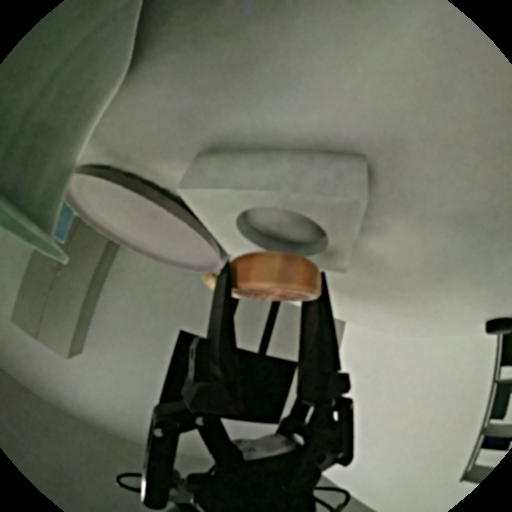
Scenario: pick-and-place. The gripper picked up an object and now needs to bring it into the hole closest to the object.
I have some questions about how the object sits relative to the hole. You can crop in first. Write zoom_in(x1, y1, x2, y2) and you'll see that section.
zoom_in(180, 180, 330, 330)
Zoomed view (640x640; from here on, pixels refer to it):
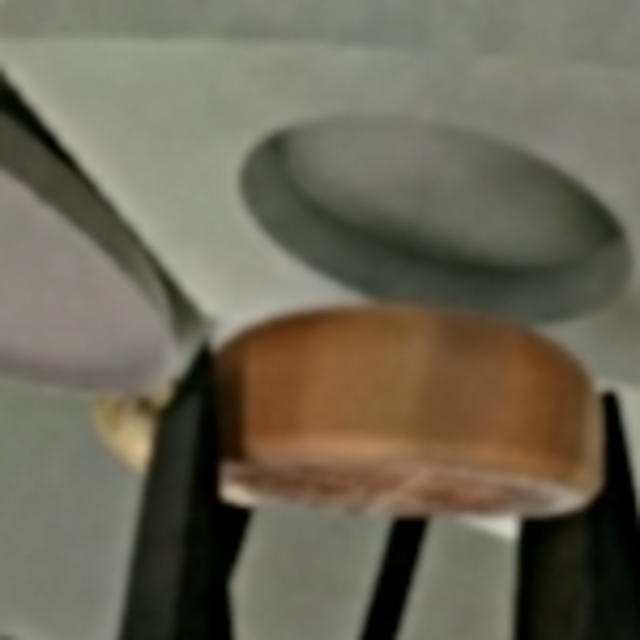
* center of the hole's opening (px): (432, 237)
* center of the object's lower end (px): (402, 352)
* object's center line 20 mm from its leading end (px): (393, 493)
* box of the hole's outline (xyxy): [238, 113, 633, 327]
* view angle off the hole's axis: 62.7°
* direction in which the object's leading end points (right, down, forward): [0.08, -0.95, 0.30]
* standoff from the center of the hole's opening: 18.3 mm

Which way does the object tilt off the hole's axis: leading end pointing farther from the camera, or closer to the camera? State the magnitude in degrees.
closer, 3.6°

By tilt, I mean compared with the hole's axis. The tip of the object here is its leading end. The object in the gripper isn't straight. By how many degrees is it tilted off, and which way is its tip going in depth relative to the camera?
3.6°, tip toward the camera

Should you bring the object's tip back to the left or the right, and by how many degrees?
The right, 11.3°

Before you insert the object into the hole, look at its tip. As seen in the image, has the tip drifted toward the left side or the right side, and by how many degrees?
The left side, 11.3 degrees
